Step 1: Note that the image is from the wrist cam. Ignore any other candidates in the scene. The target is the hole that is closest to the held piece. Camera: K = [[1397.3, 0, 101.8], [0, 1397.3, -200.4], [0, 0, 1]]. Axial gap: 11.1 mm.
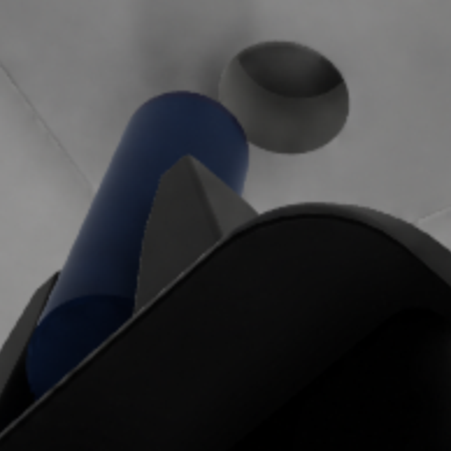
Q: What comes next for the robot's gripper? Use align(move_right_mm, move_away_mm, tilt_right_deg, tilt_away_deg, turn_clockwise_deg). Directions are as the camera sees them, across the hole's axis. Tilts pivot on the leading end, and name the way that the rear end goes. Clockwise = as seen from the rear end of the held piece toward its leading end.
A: align(10.3, -4.0, 0, 10, 0)

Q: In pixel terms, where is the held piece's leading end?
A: x=186, y=150

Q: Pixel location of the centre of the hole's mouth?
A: x=283, y=98

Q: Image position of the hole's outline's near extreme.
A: x=297, y=44

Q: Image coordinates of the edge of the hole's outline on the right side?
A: x=347, y=116

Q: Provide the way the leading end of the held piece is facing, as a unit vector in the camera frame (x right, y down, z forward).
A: [0.20, -0.17, 0.96]

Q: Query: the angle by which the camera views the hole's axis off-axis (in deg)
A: 32.7

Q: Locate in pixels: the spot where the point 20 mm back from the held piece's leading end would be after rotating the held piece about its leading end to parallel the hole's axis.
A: x=155, y=251

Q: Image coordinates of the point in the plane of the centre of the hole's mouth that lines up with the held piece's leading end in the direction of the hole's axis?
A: x=200, y=102
